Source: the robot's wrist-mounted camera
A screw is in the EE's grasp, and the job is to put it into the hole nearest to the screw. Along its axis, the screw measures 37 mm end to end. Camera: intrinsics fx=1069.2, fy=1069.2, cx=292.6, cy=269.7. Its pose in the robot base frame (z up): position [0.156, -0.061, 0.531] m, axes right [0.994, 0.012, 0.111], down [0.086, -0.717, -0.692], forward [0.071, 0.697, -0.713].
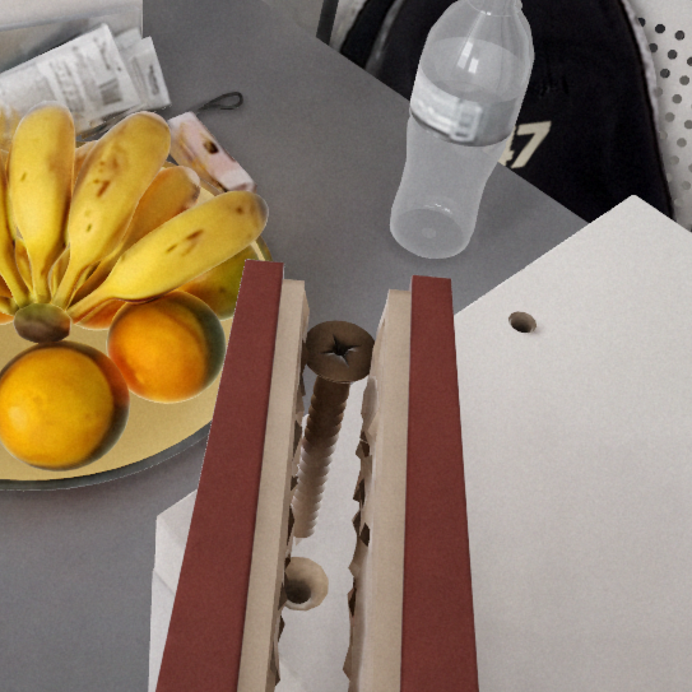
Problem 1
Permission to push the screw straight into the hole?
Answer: No. Shift the screw 1.5 mm right and 3.5 mm away from the camera. Then slide it straight in.

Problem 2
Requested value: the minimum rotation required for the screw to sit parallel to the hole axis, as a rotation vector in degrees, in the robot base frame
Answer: [0, 0, 0]

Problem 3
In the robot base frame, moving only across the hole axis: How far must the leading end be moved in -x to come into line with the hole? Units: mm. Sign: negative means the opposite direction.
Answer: -2.1

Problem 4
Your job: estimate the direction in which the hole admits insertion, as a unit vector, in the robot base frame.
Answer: [0.00, 0.00, -1.00]

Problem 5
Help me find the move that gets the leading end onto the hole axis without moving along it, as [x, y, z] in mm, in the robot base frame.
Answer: [2.1, 3.1, 0.0]
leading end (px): (296,545)
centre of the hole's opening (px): (299,583)
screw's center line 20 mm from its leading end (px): (317,449)
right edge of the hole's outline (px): (324,589)
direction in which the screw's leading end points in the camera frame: [-0.11, 0.69, 0.72]
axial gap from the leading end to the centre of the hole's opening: 14.8 mm
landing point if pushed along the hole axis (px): (283,604)
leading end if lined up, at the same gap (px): (313,523)
